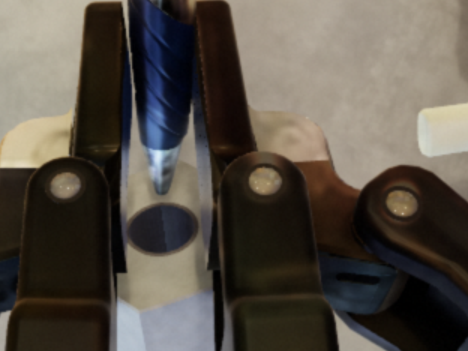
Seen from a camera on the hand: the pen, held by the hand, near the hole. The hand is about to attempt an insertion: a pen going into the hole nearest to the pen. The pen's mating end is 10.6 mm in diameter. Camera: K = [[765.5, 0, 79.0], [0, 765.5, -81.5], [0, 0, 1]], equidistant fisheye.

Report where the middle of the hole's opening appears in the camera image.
(161, 228)
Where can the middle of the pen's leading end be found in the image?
(161, 190)
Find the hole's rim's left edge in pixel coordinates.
(128, 233)
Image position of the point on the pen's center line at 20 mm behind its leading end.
(162, 116)
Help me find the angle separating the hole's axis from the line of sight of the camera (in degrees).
43
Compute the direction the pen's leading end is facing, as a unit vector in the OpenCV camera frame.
[0.05, 0.91, 0.41]
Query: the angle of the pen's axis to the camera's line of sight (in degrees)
45
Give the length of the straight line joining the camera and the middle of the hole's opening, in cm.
15.9 cm
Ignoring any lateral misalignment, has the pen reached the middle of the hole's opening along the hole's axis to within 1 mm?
No
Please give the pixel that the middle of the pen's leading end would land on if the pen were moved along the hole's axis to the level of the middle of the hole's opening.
(163, 204)
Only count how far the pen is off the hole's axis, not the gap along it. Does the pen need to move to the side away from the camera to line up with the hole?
No
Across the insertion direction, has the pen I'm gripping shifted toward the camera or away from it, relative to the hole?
It has shifted away from the camera.
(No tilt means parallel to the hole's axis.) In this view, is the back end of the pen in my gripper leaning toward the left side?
No
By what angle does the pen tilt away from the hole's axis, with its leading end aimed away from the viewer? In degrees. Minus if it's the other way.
1
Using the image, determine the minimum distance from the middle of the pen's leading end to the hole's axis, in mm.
7.0
